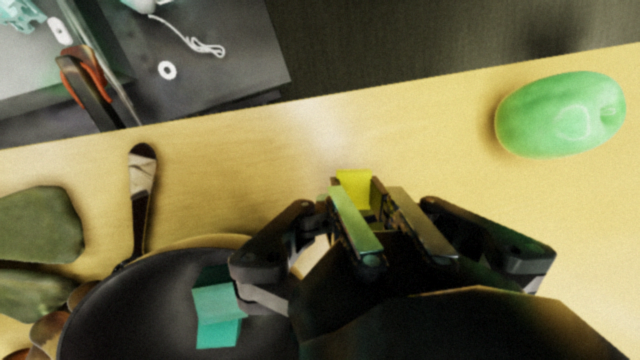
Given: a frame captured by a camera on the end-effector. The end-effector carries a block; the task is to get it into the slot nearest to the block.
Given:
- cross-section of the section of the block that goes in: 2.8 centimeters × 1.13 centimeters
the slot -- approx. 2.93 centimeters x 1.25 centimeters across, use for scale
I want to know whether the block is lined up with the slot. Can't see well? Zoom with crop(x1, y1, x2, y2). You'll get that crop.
crop(300, 120, 440, 260)
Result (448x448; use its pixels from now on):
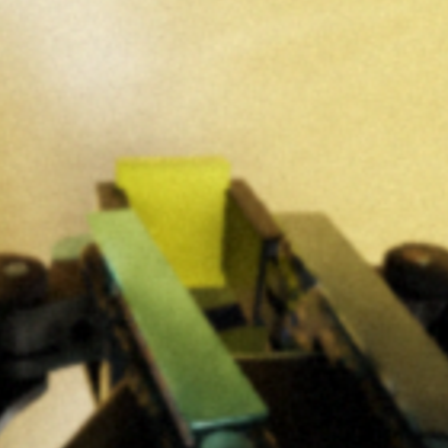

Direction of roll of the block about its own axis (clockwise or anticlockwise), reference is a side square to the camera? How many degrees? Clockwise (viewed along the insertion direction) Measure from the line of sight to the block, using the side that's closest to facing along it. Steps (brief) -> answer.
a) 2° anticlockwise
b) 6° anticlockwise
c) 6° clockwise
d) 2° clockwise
Across its leading end, its midline runs from (115, 280) to (220, 281)
Square to the camera, that would run from (115, 278) to (221, 282)
So it's rolled about 6° anticlockwise
Answer: b

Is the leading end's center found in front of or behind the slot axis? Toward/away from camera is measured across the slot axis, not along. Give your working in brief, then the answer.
Leading end at (167, 280), slot at (235, 315)
Gap along the axis ≈ 13.5 mm
Pushed straight in, it lands at (174, 326)
Its miss has a component of 5.3 px toward the viewer
Scale that way ≈ 1.72 px/mm
Offset = 5.3 / 1.72 = 3.1 mm
Answer: in front

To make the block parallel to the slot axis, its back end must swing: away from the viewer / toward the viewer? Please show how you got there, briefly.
If it were straight, the block would be seen about 67° from end-on
It's seen about 71° from end-on
Its back end leans 71 - 67 = 4° away from the viewer, so its leading end points toward the viewer
Answer: toward

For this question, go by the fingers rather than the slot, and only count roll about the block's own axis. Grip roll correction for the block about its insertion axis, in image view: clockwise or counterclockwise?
counterclockwise

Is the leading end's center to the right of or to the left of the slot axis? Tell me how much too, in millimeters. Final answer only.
16.3 mm left

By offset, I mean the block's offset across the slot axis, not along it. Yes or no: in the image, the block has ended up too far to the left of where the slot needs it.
Yes
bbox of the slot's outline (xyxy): [176, 294, 297, 337]
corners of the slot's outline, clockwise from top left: (176, 317), (275, 294), (297, 312), (190, 337)
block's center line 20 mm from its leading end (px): (169, 207)
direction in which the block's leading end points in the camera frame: [0.01, 0.98, 0.20]
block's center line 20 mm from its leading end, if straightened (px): (157, 209)
